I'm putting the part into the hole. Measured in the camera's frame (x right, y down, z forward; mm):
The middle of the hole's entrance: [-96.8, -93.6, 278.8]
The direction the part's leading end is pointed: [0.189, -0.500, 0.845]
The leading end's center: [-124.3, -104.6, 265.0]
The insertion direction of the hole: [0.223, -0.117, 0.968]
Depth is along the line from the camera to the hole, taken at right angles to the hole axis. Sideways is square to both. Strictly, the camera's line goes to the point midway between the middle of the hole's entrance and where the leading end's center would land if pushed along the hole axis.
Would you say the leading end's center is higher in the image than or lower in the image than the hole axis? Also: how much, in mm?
3.1 mm higher
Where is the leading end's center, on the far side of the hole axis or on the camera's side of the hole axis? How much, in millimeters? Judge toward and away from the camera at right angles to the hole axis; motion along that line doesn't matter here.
27.0 mm to the far side
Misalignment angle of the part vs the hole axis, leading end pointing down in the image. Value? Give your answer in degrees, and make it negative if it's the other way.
-21.3
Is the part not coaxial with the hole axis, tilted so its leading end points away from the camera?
yes
